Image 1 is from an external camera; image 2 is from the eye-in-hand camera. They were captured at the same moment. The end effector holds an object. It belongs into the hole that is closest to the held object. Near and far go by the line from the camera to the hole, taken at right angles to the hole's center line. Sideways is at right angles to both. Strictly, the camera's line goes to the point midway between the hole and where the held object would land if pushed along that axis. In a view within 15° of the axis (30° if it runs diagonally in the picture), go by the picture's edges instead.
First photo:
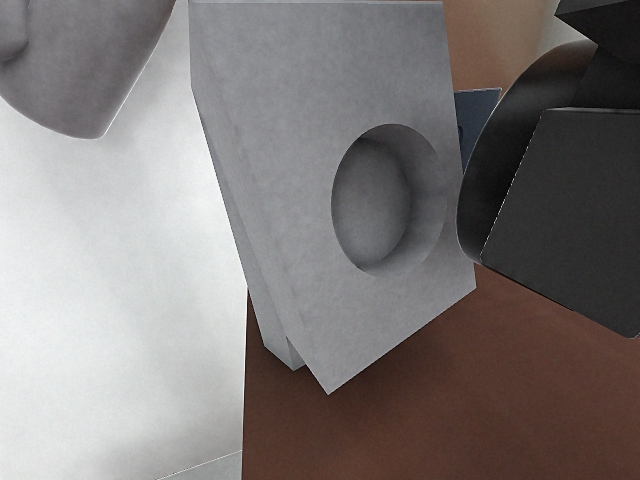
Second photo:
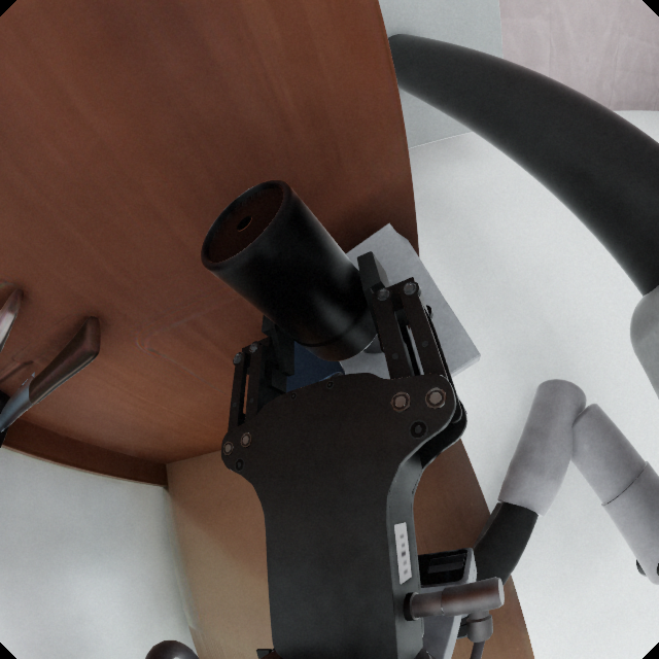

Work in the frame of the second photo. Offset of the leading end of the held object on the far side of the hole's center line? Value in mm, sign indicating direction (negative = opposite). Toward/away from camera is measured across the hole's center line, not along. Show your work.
The second photo: leading end at (342, 321), hole at (374, 314)
The first photo: leading end at (527, 171), hole at (396, 204)
Let g be the gap along the axis, d the offset away from the second photo's camera, and s the offset downward in the second photo
s ≈ 11.6 mm
In the second photo it looks 11.1 mm out along the axis: 0.37 g + 0.93 d - 0.08 s = 11.1
In the first photo it looks 25.9 mm out along the axis: 0.7 g + 0.51 d + 0.51 s = 25.9
Solving: g = 26.9 mm, d = 2.2 mm
So: 2.2
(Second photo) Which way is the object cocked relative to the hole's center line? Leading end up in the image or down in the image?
Down
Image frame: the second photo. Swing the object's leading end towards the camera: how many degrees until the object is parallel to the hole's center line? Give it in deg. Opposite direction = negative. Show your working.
If it were straight, the object would be seen about 26° from end-on
It's seen about 40° from end-on
Its back end leans 40 - 26 = 14° farther from the camera, so its leading end points closer to the camera
So: -14
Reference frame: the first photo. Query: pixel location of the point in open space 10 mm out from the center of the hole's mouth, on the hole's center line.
(425, 204)
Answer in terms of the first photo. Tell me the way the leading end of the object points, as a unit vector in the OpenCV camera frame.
[-0.45, -0.41, 0.79]
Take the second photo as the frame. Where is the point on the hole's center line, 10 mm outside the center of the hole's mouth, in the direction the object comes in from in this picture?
(368, 310)
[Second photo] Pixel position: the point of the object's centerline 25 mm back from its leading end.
(316, 295)
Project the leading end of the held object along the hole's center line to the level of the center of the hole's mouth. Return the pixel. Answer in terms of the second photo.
(360, 330)
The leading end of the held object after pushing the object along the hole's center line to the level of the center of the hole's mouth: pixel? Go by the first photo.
(421, 182)
